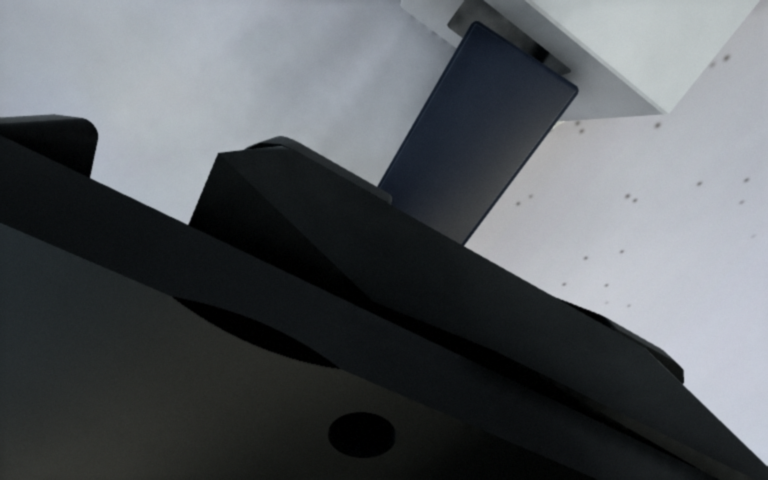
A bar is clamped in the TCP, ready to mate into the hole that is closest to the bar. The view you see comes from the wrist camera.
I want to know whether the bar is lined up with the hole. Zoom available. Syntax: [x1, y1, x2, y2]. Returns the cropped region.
[350, 0, 670, 320]
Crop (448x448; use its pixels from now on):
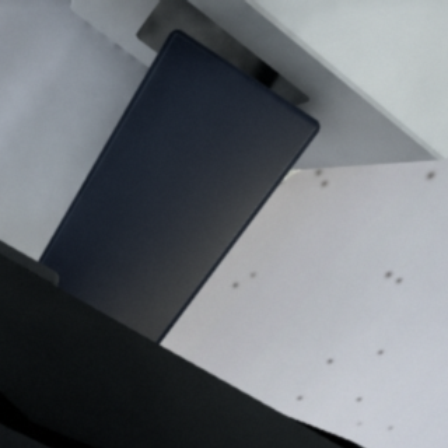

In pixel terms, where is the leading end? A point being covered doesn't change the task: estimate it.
(233, 86)

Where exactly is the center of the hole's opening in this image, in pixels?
(214, 65)

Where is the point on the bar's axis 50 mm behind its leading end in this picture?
(106, 281)

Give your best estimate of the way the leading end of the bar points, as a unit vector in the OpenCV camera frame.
[0.50, -0.79, -0.36]

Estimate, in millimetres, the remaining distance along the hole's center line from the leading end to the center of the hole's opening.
2 mm

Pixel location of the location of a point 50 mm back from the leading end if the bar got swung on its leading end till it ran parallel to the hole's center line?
(105, 284)

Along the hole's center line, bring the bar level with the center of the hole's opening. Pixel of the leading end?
(240, 76)

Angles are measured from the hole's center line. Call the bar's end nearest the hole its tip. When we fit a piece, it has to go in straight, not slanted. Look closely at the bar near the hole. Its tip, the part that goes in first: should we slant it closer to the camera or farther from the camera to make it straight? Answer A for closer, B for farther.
B

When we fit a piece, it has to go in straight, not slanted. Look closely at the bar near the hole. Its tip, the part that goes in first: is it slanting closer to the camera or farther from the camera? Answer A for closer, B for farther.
A

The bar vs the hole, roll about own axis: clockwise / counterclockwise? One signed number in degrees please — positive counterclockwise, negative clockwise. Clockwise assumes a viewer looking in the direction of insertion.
8

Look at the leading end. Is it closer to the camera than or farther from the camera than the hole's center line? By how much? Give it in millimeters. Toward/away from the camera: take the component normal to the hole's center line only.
closer, 2 mm

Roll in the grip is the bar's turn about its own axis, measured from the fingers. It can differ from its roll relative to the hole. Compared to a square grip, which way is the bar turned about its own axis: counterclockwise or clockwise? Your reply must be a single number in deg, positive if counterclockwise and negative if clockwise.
8
